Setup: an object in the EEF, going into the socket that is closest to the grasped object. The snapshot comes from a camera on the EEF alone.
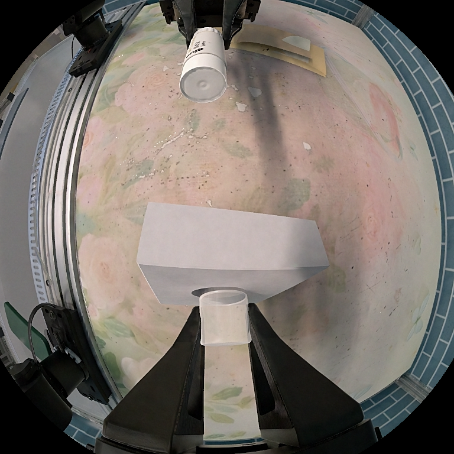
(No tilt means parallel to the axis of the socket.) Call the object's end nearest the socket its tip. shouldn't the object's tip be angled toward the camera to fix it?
yes
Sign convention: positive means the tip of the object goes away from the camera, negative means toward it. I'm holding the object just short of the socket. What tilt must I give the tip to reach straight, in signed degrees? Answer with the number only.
-9
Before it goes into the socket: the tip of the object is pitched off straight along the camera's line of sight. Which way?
Away from the lens
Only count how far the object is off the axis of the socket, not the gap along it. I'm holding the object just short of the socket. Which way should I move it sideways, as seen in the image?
Left.
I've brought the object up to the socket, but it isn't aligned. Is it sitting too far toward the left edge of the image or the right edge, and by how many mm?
The right edge, 2.5 mm
